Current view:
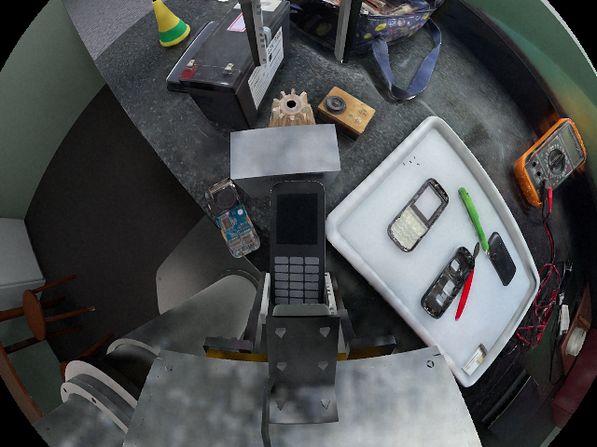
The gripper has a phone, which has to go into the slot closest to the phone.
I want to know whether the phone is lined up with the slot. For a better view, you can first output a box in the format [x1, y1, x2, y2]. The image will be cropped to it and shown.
[180, 150, 380, 350]
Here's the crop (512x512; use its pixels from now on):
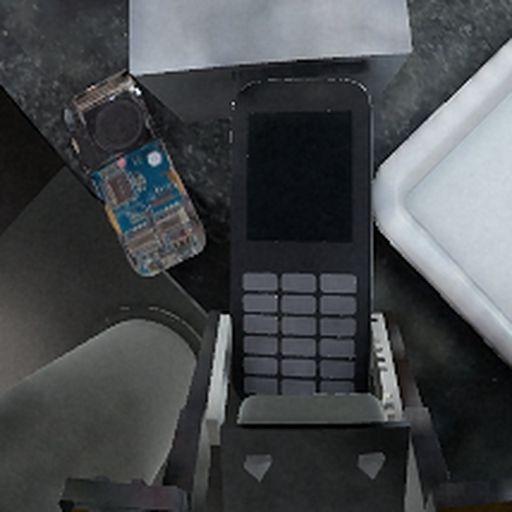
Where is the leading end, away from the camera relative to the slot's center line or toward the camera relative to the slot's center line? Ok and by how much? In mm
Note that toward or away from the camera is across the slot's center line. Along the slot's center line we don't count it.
Hard to tell from this view: somewhere between 10.0 mm toward and 3.0 mm away. A closer look or another angle would help.
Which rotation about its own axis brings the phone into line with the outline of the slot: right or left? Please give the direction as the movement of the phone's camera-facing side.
Right
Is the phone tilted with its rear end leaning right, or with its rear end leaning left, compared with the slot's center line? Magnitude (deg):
Left, 5°
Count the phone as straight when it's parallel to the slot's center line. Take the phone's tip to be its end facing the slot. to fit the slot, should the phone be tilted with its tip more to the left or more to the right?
left
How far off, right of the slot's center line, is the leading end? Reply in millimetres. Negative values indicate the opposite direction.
-0.5
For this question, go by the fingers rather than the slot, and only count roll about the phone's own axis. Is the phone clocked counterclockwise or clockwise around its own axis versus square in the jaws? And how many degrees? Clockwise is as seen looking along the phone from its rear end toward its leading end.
Counterclockwise, 9°
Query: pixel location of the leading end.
[303, 83]
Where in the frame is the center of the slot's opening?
[303, 70]
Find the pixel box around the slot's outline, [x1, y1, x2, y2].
[229, 59, 378, 82]
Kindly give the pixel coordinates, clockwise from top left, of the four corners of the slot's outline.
[229, 70], [378, 59], [371, 72], [234, 82]
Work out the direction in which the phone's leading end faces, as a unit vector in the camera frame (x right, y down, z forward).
[0.01, -1.00, 0.05]
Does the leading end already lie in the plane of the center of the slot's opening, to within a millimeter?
No
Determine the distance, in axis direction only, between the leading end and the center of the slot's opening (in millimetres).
5.0 mm
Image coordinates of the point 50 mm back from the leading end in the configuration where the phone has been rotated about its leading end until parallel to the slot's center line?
[315, 239]
